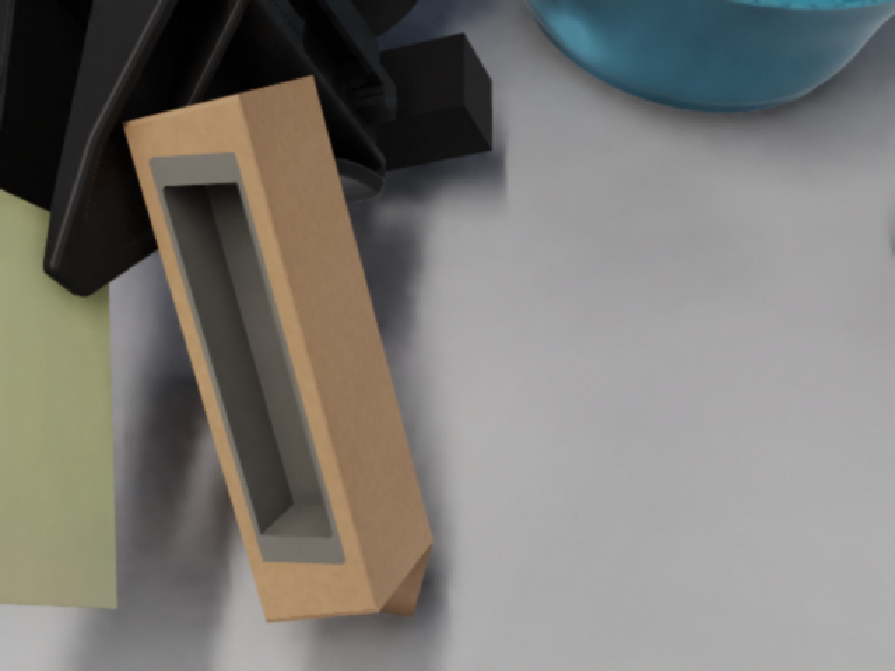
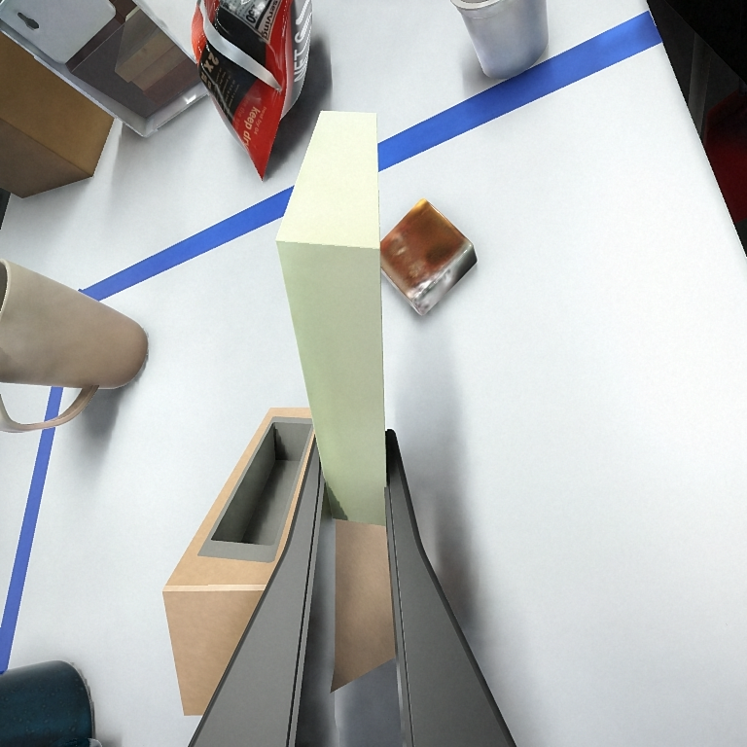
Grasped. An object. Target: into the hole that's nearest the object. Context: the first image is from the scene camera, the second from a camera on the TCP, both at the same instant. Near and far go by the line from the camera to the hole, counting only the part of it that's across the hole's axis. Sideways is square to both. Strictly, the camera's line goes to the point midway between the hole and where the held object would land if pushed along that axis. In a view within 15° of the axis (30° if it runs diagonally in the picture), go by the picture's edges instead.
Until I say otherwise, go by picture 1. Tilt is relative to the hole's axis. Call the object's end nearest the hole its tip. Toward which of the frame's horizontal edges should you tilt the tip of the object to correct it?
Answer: Toward the top edge
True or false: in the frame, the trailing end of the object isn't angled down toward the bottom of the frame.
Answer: True
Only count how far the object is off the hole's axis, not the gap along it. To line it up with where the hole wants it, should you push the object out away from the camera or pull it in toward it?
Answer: Pull in
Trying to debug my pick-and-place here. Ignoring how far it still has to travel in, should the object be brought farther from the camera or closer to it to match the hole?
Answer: Closer
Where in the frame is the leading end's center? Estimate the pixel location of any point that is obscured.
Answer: (82, 417)
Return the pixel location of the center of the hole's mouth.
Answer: (249, 365)
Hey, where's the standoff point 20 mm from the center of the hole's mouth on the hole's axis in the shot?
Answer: (203, 396)
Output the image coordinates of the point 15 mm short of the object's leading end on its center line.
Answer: (32, 408)
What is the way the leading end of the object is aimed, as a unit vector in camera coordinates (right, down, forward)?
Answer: [0.38, 0.17, 0.91]
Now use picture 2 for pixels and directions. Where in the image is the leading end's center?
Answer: (362, 417)
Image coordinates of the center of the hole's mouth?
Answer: (273, 468)
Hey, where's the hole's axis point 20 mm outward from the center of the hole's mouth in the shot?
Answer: (268, 411)
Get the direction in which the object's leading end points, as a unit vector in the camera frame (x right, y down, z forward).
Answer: [0.00, 0.74, 0.68]
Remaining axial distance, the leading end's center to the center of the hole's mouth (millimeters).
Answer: 17.3 mm
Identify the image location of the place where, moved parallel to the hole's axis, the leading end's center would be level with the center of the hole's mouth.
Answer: (362, 466)
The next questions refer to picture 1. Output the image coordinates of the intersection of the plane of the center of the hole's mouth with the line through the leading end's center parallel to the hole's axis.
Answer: (127, 391)
